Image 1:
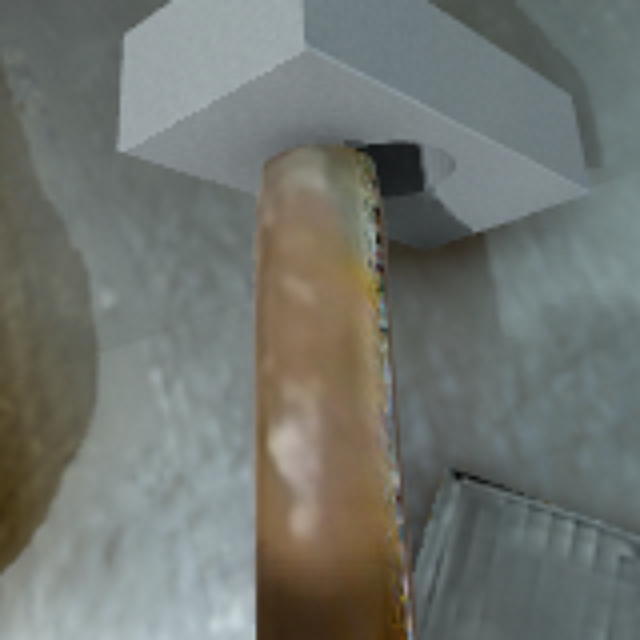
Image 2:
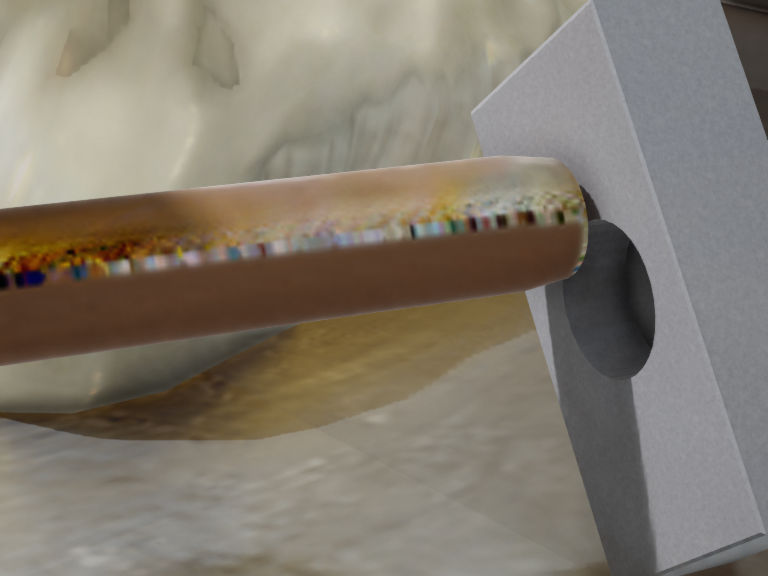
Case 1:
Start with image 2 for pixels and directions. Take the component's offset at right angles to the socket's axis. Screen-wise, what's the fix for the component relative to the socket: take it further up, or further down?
Take it further down on the screen.
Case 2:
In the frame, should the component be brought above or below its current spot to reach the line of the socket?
Below
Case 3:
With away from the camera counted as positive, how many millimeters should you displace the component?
-8.9 mm
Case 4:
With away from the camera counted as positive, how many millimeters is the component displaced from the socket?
8.9 mm
